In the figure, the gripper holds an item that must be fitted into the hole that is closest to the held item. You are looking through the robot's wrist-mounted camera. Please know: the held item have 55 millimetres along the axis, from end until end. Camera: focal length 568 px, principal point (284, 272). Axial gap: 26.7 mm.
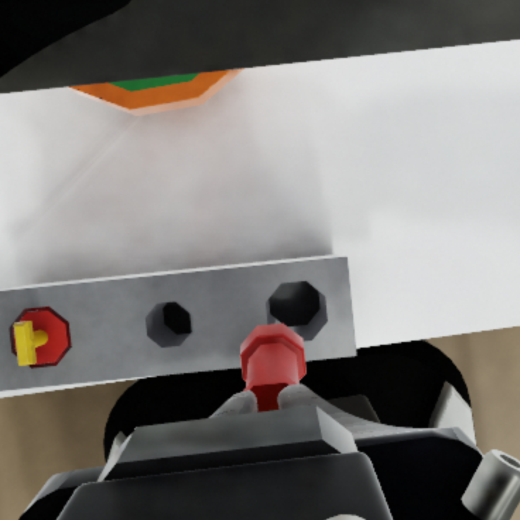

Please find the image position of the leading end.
(273, 351)
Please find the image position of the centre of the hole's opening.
(296, 312)
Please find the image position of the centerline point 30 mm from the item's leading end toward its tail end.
(273, 399)
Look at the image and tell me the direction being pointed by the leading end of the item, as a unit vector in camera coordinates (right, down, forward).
[-0.02, -0.28, 0.96]
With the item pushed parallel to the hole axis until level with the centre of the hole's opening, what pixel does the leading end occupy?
(274, 337)
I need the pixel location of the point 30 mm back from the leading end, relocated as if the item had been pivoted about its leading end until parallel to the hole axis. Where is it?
(271, 373)
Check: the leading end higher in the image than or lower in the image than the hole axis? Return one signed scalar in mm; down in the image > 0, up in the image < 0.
9.2
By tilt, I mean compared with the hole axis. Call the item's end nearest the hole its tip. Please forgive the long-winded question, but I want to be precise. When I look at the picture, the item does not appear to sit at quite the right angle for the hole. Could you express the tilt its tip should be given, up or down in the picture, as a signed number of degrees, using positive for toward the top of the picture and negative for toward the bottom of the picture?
-13.4°
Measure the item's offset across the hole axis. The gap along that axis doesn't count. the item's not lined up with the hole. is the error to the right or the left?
to the left
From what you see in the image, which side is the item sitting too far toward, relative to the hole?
The left
